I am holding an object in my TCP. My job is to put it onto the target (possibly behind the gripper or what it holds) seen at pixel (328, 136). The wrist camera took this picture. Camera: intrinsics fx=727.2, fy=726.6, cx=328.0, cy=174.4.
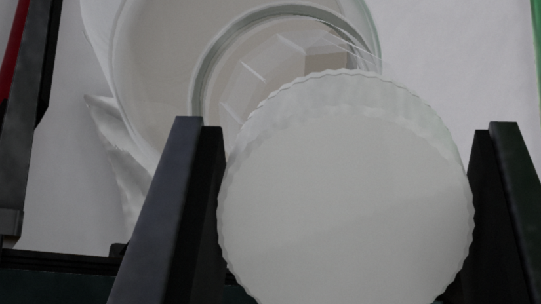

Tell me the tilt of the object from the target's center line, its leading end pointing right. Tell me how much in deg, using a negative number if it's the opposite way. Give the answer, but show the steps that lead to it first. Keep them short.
Leading end at (343, 176)
10 mm back along its center line: (344, 203)
If it were straight, that would be at (367, 198)
The difference has a component of 21.6 px left
At about 5.92 px/mm, that's 21.6 / 5.92 = 3.6 mm
Its back end leans asin(3.6 / 10) = 21° that way, so its leading end points right
Answer: 21
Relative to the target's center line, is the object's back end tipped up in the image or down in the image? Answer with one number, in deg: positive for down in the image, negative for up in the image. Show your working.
Leading end at (343, 176)
10 mm back along its center line: (344, 203)
If it were straight, that would be at (367, 198)
The difference has a component of 3.7 px down in the image
At about 5.84 px/mm, that's 3.7 / 5.84 = 0.6 mm
Its back end leans asin(0.6 / 10) = 3° that way, so its leading end points up in the image
Answer: 3
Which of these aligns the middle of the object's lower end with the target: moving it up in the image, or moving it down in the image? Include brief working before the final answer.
Leading end at (343, 176), target at (328, 136)
Gap along the axis ≈ 7.8 mm
Pushed straight on, it lands at (327, 162)
Its miss has a component of 25.8 px down in the image
Scale that way ≈ 5.31 px/mm
Offset = 25.8 / 5.31 = 4.9 mm
Answer: up
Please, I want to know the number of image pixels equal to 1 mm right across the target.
5.3
